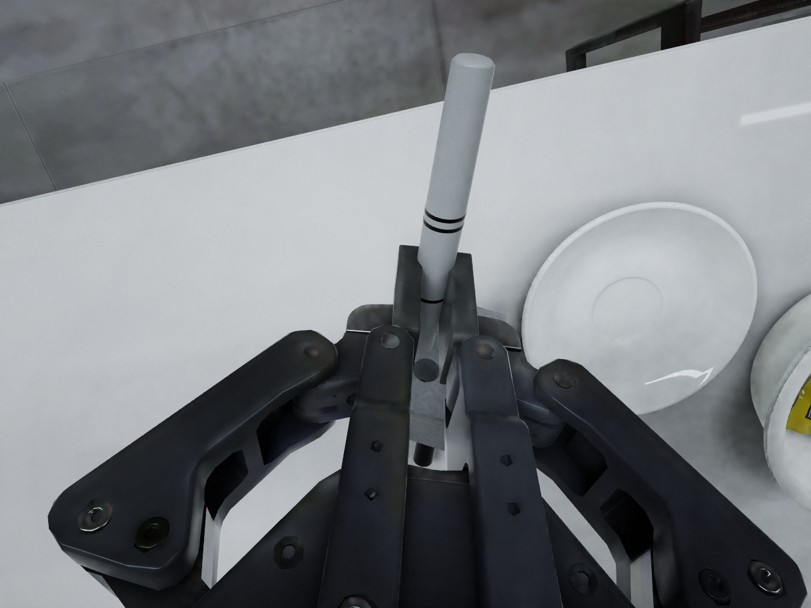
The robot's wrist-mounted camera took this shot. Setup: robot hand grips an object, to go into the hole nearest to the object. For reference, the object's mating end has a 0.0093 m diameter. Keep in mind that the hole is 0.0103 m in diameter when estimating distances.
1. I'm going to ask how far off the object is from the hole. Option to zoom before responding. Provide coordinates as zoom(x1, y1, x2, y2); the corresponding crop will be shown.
zoom(360, 300, 490, 430)
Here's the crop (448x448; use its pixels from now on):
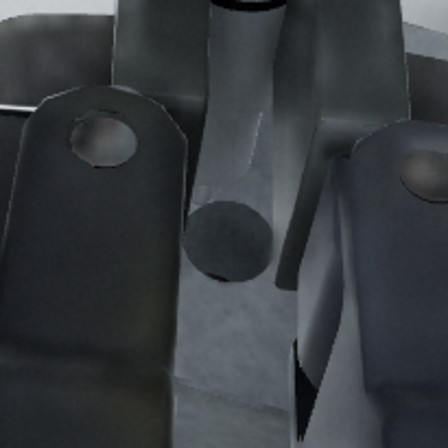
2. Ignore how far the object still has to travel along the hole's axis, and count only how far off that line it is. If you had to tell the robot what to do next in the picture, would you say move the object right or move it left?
I'd say move it right.
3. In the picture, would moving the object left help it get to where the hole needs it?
No
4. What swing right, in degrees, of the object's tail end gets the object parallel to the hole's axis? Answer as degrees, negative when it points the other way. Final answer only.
4
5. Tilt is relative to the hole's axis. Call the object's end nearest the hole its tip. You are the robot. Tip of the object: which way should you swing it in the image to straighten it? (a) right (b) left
b
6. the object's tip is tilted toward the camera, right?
yes
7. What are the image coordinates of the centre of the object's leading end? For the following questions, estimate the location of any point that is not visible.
[198, 201]
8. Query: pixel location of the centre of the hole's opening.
[228, 240]
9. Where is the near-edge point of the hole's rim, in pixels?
[216, 280]
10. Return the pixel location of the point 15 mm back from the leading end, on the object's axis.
[215, 103]
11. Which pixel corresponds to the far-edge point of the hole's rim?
[240, 202]
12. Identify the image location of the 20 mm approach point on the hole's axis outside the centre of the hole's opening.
[260, 144]
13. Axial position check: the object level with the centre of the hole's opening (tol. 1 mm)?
No
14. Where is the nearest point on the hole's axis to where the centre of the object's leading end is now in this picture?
[238, 213]
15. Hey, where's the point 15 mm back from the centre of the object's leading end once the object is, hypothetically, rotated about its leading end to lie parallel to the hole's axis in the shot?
[220, 125]
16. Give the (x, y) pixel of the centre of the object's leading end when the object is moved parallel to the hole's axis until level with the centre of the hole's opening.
[189, 229]
